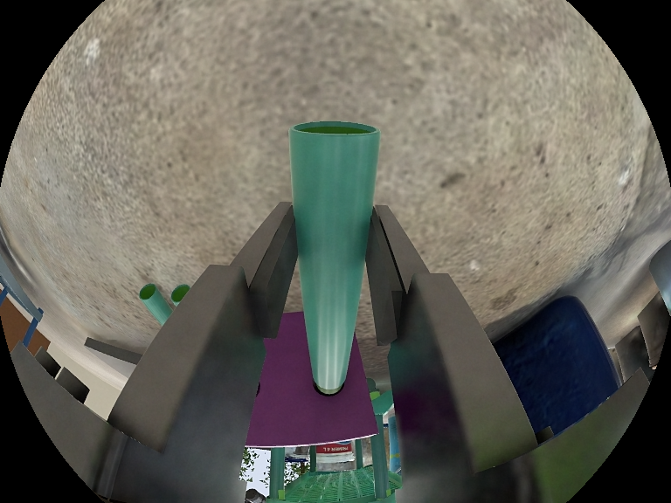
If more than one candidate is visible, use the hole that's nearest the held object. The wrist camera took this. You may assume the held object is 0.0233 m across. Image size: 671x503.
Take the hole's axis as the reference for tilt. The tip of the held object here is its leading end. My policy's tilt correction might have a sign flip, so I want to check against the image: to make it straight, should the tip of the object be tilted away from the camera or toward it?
The tip should be tilted away from the camera.
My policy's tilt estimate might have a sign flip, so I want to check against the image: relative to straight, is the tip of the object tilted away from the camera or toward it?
The tip is tilted toward the camera.
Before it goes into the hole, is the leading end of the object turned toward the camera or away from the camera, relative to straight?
toward
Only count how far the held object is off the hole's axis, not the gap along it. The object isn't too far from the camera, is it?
No, it isn't.
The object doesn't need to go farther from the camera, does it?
Yes, it does.
